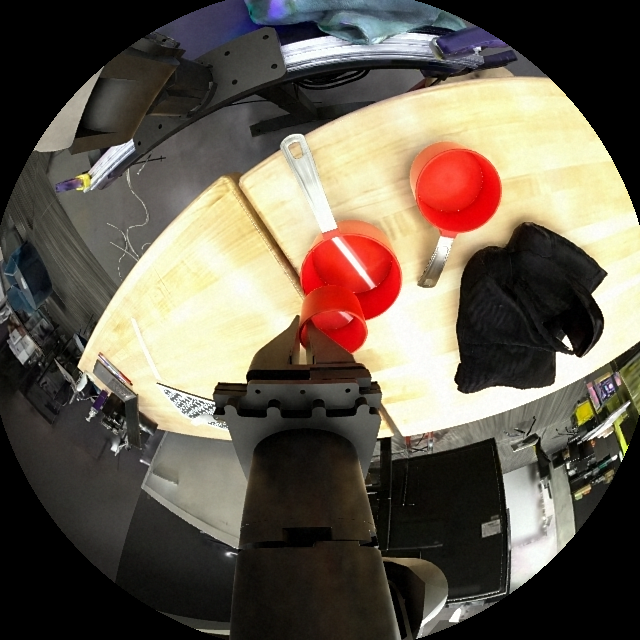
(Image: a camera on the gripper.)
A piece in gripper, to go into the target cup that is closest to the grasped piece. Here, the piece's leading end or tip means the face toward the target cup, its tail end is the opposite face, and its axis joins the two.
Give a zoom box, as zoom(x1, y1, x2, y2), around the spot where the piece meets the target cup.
zoom(220, 200, 440, 420)
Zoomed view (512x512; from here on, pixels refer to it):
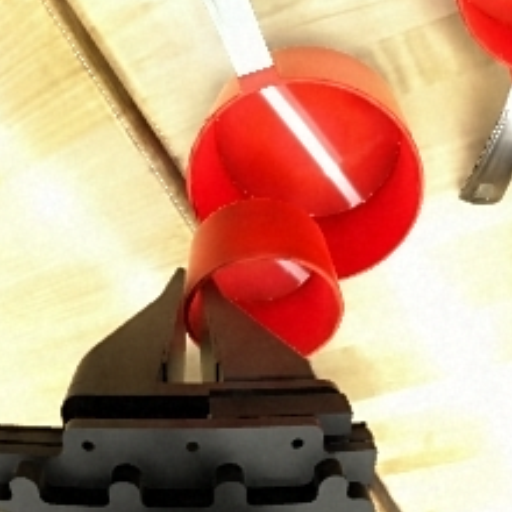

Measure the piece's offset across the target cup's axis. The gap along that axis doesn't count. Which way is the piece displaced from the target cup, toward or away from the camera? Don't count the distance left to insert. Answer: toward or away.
away

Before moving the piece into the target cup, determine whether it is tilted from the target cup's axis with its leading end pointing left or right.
Left

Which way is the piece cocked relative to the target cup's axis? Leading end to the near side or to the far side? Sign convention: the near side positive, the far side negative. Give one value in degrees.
0

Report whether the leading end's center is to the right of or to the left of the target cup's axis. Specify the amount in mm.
Left, 14.9 mm
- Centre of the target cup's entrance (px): (304, 192)
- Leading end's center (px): (257, 252)
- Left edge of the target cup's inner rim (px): (190, 180)
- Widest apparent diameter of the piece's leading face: 132 px
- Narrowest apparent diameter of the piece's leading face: 104 px
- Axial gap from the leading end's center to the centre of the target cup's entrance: 9.1 mm
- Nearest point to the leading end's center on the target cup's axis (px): (304, 206)
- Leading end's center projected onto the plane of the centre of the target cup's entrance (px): (259, 238)
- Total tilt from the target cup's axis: 10°
